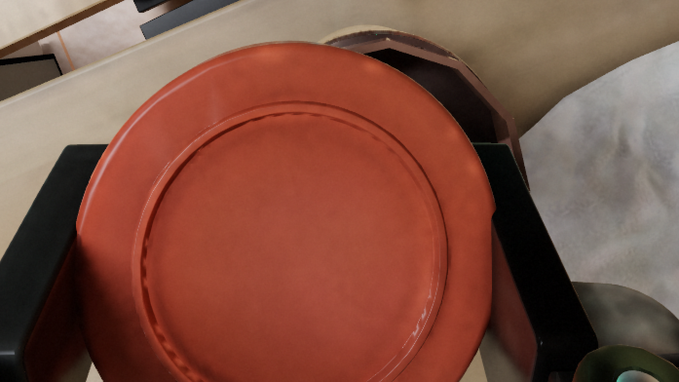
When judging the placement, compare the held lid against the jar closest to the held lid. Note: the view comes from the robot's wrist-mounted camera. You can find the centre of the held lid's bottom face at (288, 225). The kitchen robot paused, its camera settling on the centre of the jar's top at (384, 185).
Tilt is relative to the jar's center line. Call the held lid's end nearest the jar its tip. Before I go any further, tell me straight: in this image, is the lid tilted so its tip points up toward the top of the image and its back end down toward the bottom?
No

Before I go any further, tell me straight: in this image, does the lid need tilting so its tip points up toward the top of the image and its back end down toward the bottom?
Yes

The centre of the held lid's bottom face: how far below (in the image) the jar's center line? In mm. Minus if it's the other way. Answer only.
2.8

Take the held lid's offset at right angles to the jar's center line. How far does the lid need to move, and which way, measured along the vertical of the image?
2.8 mm toward the top

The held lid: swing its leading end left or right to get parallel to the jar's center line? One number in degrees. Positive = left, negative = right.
-7.0

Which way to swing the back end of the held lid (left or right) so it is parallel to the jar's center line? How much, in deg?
Left, 7.0°

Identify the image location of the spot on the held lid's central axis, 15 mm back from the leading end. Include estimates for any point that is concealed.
(290, 253)

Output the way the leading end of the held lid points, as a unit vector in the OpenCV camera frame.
[-0.09, 0.05, 0.99]

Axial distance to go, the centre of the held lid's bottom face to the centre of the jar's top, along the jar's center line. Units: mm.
Can't tell exactly from nearly end-on: probably 11 to 24 mm. A side view would help.

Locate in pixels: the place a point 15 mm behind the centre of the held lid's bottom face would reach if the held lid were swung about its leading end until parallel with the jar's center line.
(275, 261)

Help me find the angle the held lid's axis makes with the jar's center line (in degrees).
7.9°
